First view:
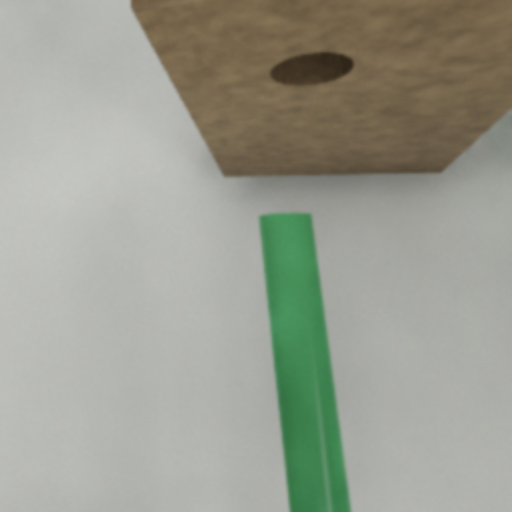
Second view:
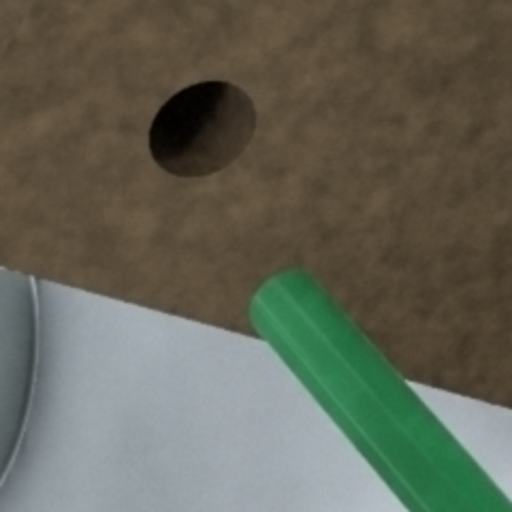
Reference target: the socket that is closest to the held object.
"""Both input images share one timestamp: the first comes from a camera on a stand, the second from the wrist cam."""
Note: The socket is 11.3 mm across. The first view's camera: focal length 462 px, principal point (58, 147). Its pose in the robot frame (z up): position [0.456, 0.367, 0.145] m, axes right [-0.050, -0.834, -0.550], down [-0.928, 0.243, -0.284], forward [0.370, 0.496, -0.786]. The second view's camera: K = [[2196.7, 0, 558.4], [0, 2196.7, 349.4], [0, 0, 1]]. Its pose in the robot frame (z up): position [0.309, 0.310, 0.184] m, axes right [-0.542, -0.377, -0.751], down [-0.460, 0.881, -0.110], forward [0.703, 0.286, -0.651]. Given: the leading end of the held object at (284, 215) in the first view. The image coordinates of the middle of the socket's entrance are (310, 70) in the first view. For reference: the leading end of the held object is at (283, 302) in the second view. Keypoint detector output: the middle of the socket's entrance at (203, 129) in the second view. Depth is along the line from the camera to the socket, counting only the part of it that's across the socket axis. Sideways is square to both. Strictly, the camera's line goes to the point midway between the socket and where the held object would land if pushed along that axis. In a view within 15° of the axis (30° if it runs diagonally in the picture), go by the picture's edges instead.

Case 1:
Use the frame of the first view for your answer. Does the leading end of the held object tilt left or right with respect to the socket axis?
Left
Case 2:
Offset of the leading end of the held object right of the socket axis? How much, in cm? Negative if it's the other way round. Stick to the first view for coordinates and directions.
-0.5
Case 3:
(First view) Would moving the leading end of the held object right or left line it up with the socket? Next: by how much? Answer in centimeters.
0.5 cm right
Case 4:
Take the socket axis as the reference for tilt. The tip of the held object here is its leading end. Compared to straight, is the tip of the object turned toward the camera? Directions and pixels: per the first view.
Yes
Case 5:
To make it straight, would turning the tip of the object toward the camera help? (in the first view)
No
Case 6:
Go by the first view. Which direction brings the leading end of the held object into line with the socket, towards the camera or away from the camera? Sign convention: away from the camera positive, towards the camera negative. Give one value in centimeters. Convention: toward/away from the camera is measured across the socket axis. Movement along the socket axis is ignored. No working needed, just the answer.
-0.2
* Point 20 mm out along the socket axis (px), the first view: (319, 198)
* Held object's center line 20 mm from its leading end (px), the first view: (302, 361)
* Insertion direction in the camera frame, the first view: [0.09, -0.95, 0.28]
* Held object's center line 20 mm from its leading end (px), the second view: (391, 426)
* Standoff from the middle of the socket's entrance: 2.2 cm
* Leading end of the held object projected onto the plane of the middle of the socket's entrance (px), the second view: (197, 173)
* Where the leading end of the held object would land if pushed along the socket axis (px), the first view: (277, 80)
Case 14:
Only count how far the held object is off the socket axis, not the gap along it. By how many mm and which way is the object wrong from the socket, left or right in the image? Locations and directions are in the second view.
3 mm left
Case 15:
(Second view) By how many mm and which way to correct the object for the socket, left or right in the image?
3 mm right
